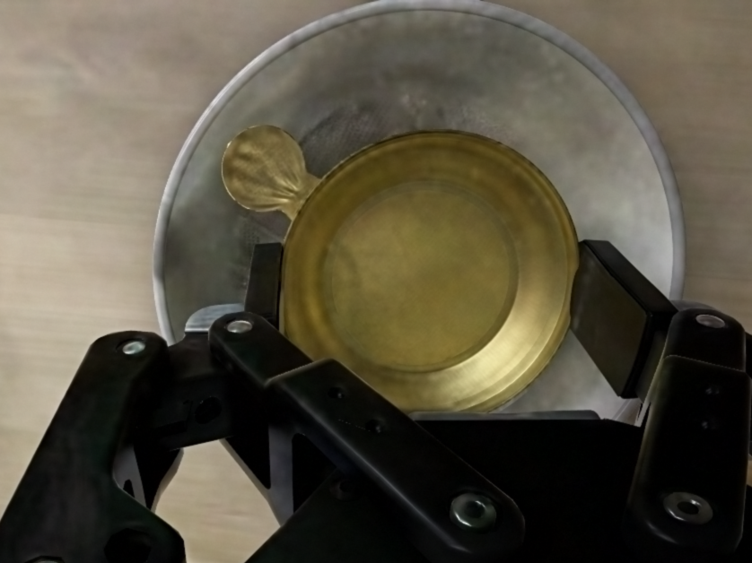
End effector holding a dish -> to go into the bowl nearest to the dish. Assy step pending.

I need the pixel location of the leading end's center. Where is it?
(420, 280)
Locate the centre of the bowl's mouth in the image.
(412, 283)
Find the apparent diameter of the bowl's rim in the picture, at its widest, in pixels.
515 px
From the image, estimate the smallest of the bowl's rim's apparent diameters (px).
497 px
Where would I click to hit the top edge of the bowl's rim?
(423, 7)
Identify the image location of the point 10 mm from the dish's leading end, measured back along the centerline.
(427, 288)
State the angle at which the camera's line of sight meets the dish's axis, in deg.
16°
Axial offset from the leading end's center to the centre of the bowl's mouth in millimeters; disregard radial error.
Unclear from nearly end-on: probably 0 to 15 mm. A look from the side would settle it.
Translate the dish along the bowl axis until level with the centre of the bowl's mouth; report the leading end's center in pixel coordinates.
(417, 278)
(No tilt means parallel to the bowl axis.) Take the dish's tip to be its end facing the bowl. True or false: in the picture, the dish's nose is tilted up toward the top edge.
True
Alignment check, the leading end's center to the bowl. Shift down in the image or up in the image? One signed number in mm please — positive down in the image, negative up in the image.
1.6
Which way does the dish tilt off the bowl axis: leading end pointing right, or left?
Left
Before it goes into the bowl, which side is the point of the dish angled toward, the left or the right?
It's angled toward the left.
